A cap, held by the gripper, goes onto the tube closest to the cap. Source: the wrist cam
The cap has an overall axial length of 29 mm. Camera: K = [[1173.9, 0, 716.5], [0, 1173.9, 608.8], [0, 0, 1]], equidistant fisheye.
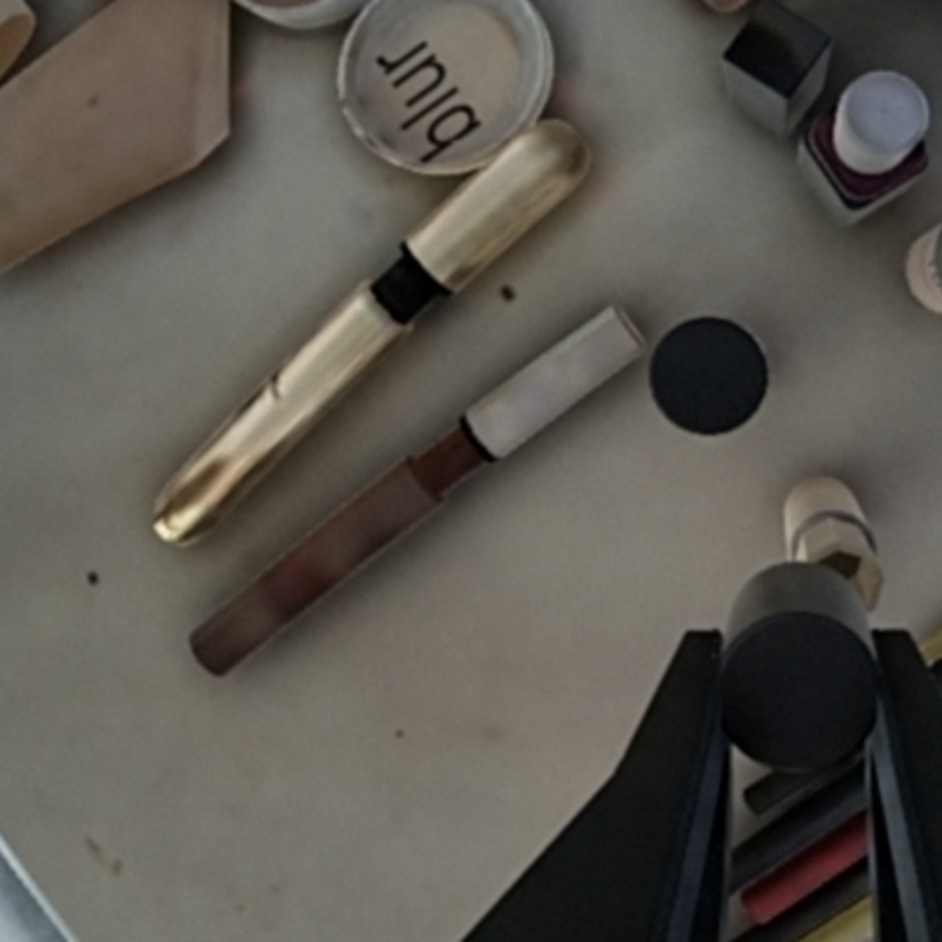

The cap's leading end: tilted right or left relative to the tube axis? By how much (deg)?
right, 1°

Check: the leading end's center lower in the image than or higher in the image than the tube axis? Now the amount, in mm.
higher, 2.2 mm

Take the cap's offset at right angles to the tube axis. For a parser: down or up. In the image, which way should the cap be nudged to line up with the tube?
down

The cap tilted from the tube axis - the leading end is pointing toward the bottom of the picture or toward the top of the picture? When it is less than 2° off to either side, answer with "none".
none

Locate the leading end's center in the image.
[798, 628]

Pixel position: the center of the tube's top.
[840, 583]

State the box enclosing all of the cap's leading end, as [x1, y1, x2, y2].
[728, 560, 867, 694]

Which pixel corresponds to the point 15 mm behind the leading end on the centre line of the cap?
[797, 660]

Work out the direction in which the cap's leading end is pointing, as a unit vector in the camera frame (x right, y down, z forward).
[0.07, -0.24, 0.97]

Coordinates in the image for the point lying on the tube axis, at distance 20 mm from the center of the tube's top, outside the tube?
[848, 612]

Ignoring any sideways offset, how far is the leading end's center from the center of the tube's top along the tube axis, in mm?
Hard to tell from nearly end-on: roughly 32 to 52 mm. A look from the side would help.

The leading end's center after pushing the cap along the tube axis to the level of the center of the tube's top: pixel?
[792, 570]

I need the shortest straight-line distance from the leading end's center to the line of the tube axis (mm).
8.3 mm
